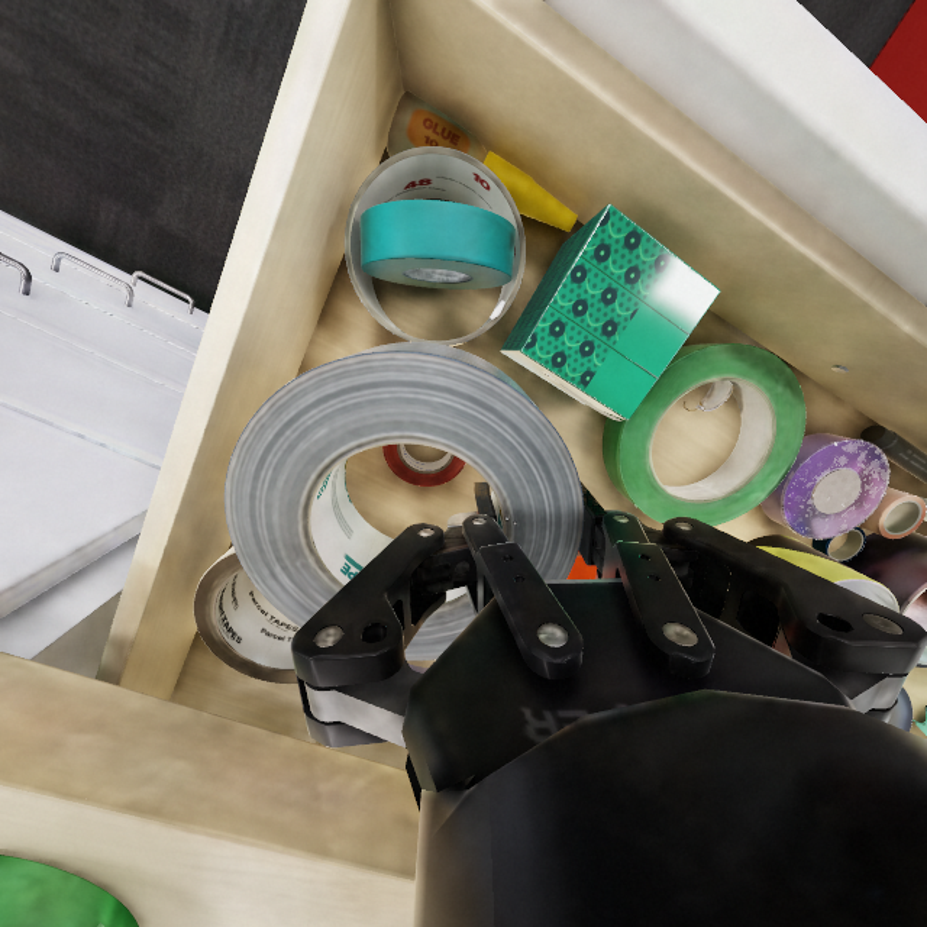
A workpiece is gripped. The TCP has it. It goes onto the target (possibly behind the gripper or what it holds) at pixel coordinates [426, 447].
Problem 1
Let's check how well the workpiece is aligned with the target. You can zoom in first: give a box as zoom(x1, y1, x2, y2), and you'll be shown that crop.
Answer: zoom(260, 270, 640, 650)
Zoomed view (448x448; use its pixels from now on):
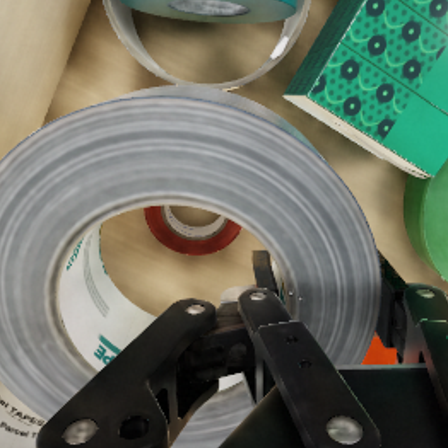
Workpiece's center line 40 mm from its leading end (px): (176, 298)
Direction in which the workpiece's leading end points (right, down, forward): [-0.01, -0.38, 0.93]
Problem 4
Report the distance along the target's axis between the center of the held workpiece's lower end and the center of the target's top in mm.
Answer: Hard to tell from this far: about 35 to 58 mm. A closer look would help.
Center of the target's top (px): (195, 209)
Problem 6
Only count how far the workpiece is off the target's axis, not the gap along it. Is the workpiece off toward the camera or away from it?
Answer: away
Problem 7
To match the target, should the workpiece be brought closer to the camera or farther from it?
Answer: Closer
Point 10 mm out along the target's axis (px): (194, 214)
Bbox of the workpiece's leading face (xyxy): [25, 86, 346, 375]
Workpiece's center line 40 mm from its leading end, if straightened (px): (180, 291)
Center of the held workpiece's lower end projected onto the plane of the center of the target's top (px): (192, 224)
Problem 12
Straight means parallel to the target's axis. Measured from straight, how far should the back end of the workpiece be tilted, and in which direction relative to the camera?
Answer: 4°, toward the camera
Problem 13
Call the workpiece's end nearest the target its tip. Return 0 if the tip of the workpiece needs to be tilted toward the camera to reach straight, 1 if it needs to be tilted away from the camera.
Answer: 1
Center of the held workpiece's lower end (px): (187, 250)
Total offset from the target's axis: 8.6 mm
